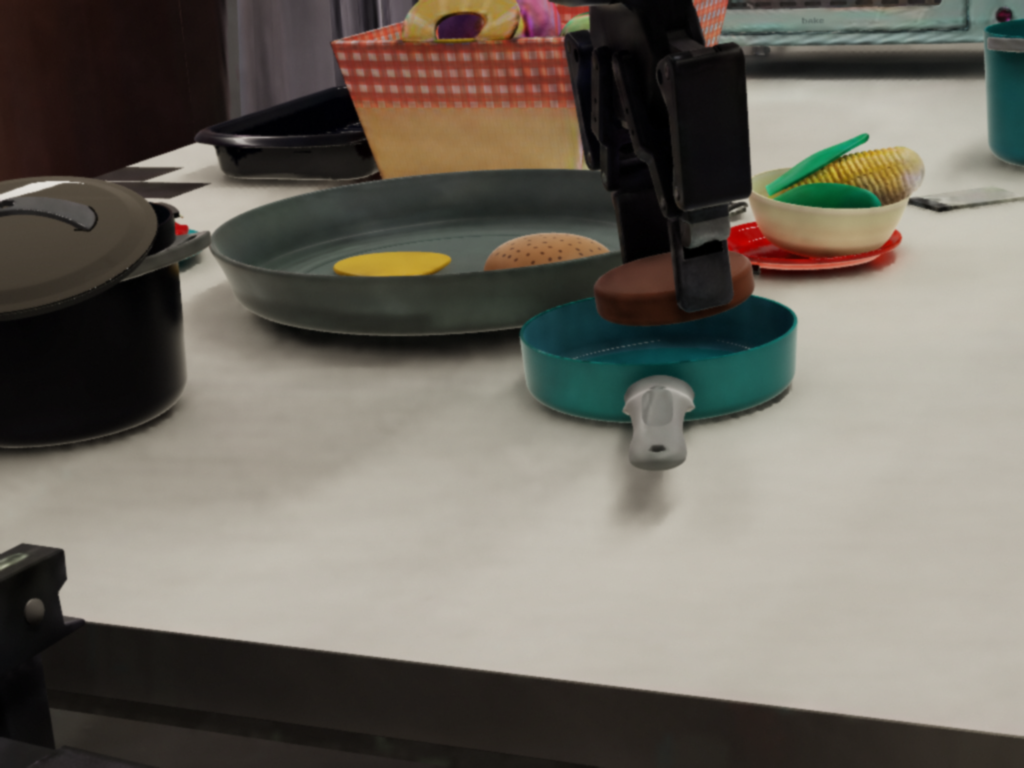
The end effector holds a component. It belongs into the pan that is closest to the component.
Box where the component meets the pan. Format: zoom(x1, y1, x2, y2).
zoom(320, 0, 870, 550)
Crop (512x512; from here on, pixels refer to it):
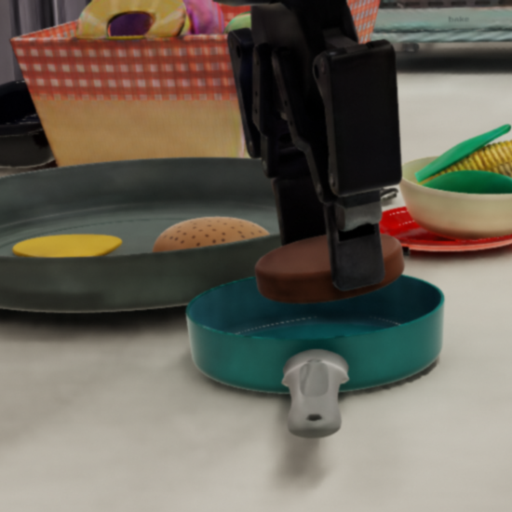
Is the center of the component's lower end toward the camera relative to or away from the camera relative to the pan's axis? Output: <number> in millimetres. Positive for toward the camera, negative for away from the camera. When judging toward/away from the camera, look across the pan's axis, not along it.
-1.8
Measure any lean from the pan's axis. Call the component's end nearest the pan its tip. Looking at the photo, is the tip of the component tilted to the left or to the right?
To the right.
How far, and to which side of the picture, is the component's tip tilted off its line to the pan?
6° to the right
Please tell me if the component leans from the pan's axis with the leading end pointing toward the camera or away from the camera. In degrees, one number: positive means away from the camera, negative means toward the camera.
1
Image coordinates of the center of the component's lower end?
[331, 281]
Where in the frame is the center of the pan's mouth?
[314, 302]
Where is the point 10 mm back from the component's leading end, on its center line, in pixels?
[328, 259]
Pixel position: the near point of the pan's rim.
[315, 338]
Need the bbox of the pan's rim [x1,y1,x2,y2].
[189, 270, 440, 338]
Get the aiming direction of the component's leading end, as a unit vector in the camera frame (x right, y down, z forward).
[0.17, 0.94, 0.30]
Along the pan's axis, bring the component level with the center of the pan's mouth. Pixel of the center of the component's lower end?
[332, 300]
